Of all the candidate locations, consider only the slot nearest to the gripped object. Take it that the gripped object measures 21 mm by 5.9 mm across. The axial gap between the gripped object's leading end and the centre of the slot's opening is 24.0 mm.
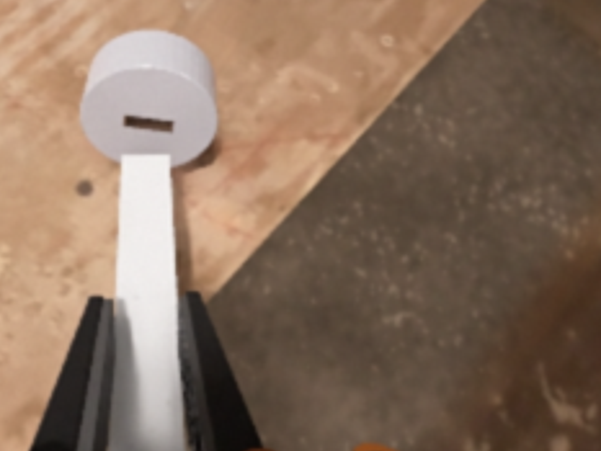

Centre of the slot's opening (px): [148, 124]
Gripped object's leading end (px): [145, 159]
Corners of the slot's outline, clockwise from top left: [126, 115], [172, 121], [169, 131], [125, 126]
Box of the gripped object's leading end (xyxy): [121, 154, 169, 164]
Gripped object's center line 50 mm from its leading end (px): [146, 256]
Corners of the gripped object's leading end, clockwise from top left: [121, 155], [169, 154], [169, 163], [122, 164]
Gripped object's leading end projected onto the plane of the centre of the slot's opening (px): [149, 123]

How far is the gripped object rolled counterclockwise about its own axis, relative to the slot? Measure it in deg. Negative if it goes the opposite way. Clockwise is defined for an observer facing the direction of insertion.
8

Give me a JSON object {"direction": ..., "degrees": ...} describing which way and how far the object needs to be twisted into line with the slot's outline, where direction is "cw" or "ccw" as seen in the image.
{"direction": "cw", "degrees": 8}

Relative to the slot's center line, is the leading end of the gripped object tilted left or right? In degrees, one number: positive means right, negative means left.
-4

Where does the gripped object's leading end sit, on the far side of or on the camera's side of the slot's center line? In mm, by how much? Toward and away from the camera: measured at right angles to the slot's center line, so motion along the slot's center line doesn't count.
Camera's side, 0.7 mm
